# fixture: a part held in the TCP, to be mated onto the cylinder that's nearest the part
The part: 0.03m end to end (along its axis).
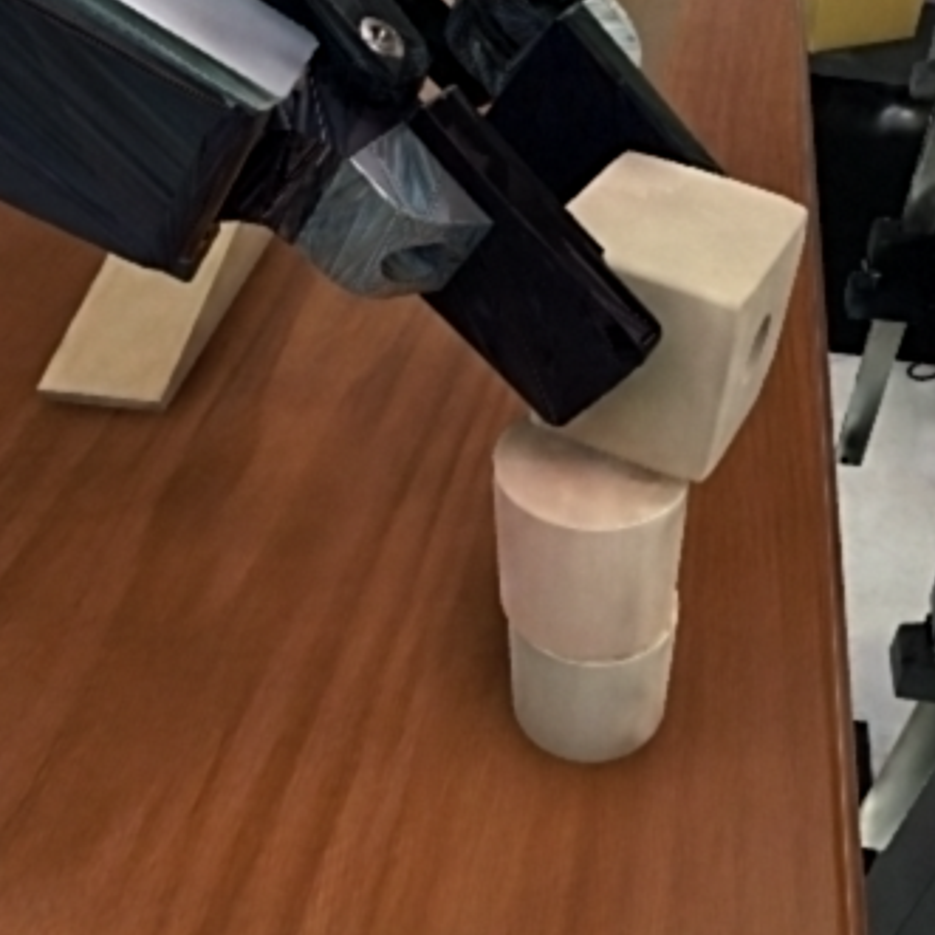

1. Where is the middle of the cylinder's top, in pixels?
[592, 459]

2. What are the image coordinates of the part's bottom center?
[652, 402]

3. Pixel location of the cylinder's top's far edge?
[599, 398]

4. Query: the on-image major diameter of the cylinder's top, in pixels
199

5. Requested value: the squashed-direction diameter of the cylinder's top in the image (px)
129

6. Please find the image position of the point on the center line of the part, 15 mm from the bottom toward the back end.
[665, 317]

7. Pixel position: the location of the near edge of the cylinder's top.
[584, 528]

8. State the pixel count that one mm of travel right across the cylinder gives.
6.9

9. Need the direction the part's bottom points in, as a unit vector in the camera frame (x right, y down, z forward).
[-0.11, 0.64, 0.76]

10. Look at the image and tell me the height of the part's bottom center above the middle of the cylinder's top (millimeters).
2

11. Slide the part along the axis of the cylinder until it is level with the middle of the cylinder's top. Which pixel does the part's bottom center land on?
[650, 413]

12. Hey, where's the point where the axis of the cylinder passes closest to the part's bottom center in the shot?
[593, 448]

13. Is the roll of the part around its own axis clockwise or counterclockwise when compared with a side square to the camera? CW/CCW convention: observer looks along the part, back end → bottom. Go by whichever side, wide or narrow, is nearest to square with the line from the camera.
clockwise

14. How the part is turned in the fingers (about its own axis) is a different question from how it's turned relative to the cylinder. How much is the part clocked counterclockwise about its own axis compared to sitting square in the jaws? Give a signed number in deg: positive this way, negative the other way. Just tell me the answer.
0

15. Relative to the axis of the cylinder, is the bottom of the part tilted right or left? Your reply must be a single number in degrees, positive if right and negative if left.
-2

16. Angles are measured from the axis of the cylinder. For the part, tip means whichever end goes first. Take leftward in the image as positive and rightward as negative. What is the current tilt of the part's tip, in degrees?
2°

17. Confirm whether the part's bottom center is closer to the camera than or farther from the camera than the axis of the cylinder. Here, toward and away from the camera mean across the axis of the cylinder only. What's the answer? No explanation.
farther

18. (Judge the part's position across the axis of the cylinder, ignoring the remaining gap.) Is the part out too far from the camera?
Yes

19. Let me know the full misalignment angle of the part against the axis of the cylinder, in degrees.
2
